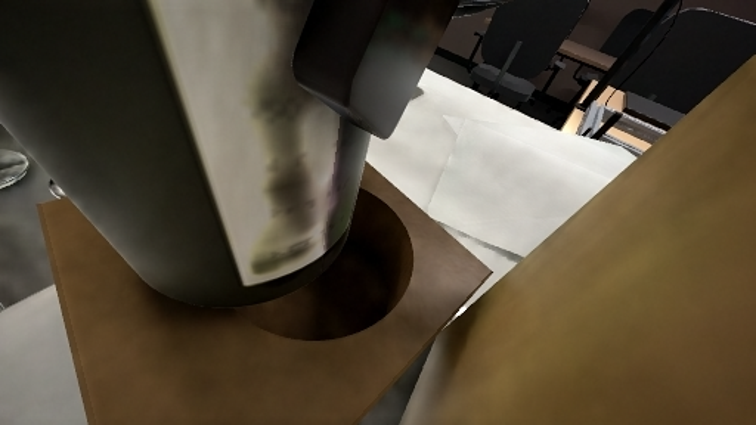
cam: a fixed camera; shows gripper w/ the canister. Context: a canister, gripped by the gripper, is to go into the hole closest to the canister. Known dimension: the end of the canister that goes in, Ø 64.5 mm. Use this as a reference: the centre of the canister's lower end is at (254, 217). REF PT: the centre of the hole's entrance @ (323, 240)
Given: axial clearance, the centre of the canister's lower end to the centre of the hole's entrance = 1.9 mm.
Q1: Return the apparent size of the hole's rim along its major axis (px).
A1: 199
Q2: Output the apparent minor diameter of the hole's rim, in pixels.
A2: 161
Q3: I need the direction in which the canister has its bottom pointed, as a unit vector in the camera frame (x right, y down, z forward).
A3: [-0.22, 0.67, 0.71]
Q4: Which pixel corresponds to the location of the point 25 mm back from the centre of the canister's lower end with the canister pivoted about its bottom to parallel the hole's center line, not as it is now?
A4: (244, 156)
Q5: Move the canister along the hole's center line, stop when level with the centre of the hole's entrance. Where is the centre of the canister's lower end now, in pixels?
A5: (254, 221)
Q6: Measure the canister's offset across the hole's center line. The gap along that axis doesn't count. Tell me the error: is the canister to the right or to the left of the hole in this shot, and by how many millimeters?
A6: To the left, 22.3 millimeters
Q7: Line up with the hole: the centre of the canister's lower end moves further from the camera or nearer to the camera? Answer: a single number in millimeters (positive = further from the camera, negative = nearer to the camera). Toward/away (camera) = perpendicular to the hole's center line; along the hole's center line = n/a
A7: -9.2
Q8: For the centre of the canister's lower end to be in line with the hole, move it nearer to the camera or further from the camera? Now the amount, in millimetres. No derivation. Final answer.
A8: 9.2 mm nearer
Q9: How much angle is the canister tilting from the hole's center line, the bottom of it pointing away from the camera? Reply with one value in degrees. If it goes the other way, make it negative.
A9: 0
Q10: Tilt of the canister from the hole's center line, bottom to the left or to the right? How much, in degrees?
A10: 1° right
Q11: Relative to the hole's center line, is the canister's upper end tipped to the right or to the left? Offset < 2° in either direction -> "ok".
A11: ok
